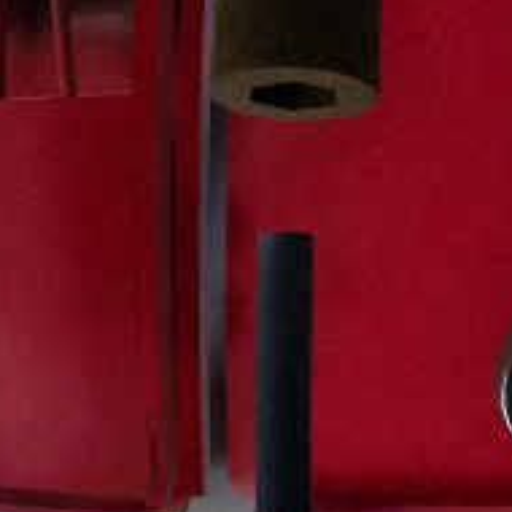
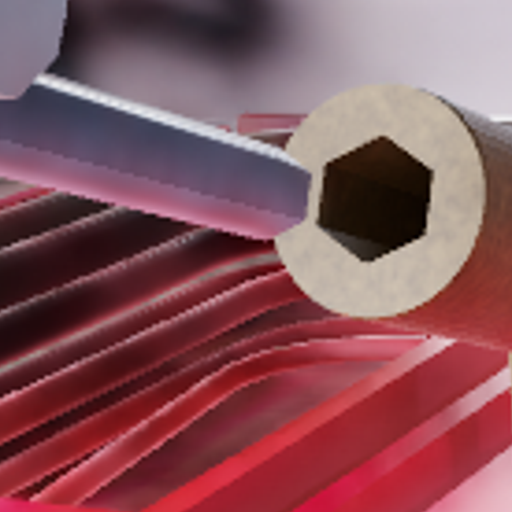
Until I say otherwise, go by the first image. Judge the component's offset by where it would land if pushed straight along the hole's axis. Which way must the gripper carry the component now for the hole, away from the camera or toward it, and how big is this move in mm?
Toward the camera, 2 mm.

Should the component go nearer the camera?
Yes

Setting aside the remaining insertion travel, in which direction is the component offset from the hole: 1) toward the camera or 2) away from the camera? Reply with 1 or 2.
2
